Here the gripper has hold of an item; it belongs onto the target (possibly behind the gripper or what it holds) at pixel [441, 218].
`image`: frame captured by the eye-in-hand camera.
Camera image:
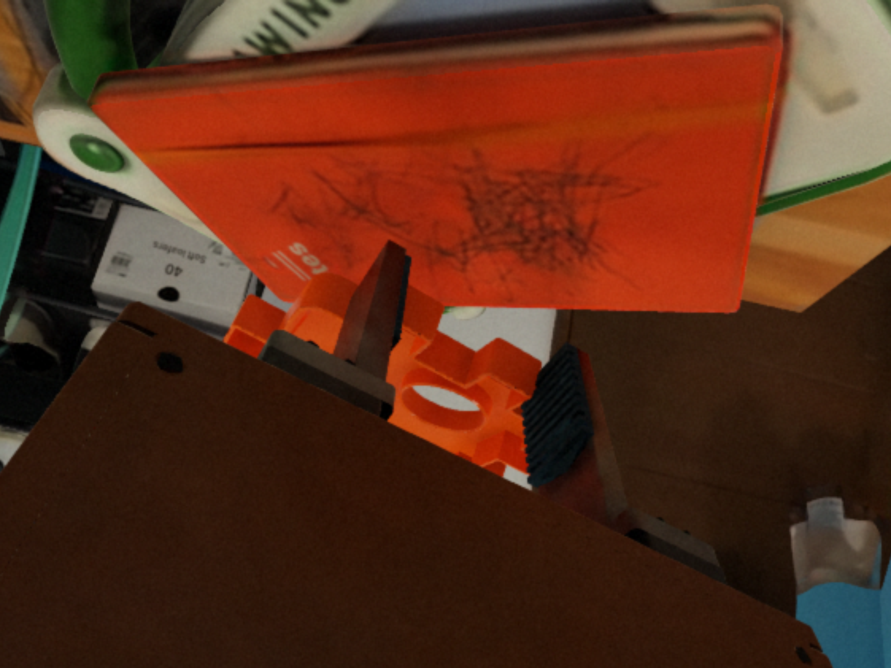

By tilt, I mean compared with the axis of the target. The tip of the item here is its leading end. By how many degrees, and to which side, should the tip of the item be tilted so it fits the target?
8° to the left
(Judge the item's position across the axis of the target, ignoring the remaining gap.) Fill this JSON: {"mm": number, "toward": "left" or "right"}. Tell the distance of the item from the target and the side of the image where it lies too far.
{"mm": 2.4, "toward": "left"}
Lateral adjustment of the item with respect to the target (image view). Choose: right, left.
Right
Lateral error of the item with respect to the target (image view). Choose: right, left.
Left
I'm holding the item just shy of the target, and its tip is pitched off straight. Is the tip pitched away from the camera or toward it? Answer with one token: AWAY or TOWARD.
AWAY
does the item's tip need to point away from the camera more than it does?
no
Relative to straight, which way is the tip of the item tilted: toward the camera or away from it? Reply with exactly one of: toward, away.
away
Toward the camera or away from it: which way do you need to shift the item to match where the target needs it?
Toward
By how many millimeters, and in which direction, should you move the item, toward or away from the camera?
28.8 mm toward the camera
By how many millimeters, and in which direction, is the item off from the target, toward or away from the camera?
28.8 mm away from the camera
